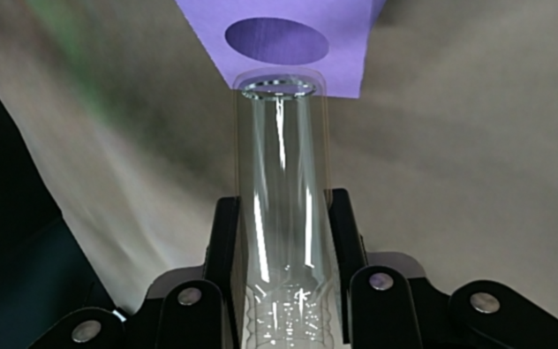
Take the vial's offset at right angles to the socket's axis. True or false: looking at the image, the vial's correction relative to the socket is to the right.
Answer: False

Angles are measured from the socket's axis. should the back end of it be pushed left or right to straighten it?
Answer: left

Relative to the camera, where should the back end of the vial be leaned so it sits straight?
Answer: Toward the camera
